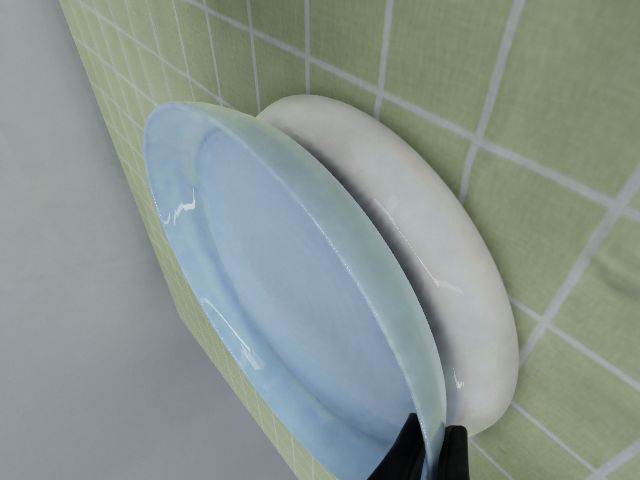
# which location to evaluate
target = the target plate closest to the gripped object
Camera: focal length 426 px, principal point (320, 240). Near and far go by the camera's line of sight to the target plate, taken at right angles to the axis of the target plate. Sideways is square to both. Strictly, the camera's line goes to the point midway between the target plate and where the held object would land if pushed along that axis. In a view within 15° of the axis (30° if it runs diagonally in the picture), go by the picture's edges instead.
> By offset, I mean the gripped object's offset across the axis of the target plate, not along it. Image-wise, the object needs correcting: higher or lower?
Lower
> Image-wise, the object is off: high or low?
High
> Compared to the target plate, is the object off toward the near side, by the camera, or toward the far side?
Toward the near side, 12.3 mm.
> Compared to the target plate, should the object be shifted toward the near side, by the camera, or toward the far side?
Toward the far side, 12.3 mm.
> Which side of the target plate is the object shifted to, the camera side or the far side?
The camera side, 12.3 mm.
